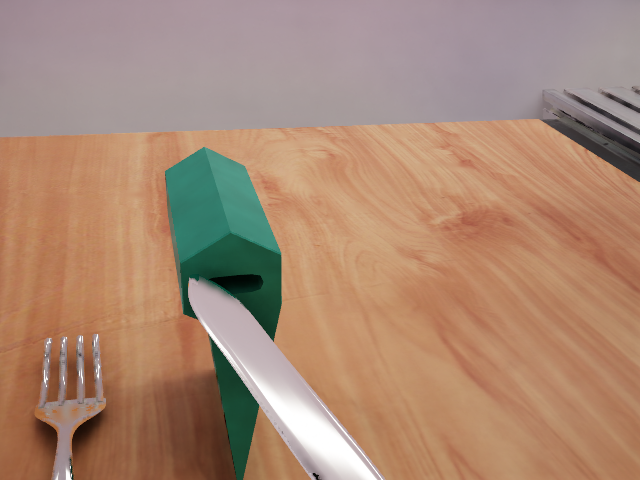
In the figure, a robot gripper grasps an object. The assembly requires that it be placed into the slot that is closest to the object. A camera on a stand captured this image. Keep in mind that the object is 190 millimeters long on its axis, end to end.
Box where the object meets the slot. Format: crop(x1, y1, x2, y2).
crop(40, 200, 300, 460)
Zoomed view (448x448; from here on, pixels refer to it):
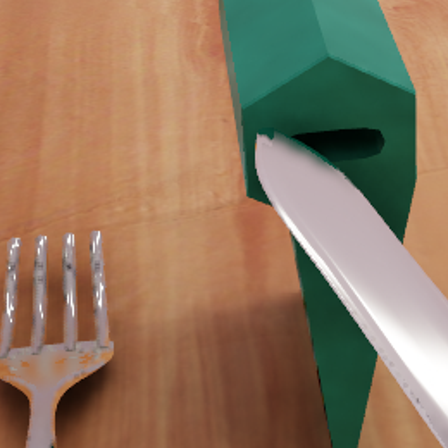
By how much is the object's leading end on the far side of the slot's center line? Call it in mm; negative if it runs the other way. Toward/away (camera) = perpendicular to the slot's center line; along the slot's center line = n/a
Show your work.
Leading end at (264, 130), slot at (331, 146)
Gap along the axis ≈ 1.8 mm
Pushed straight in, it lands at (263, 124)
Its miss has a component of 36.8 px nearer to the camera
Scale that way ≈ 6.47 px/mm
Offset = 36.8 / 6.47 = 5.7 mm
So: -5.7
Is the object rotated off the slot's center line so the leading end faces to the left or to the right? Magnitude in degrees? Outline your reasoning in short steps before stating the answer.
Leading end at (264, 130)
30 mm back along its center line: (362, 259)
If it were straight, that would be at (287, 246)
The difference has a component of 70.6 px to the right
At about 8.55 px/mm, that's 70.6 / 8.55 = 8.3 mm
Its rear end leans asin(8.3 / 30) = 16° that way, so its leading end points to the left
So: 16 deg left
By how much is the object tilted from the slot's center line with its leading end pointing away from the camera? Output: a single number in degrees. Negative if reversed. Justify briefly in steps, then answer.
Leading end at (264, 130)
30 mm back along its center line: (362, 259)
If it were straight, that would be at (287, 246)
The difference has a component of 38.4 px further from the camera
At about 7.18 px/mm, that's 38.4 / 7.18 = 5.3 mm
Its rear end leans asin(5.3 / 30) = 10° that way, so its leading end points nearer to the camera
So: -10
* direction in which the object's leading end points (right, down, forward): [-0.50, -0.48, 0.72]
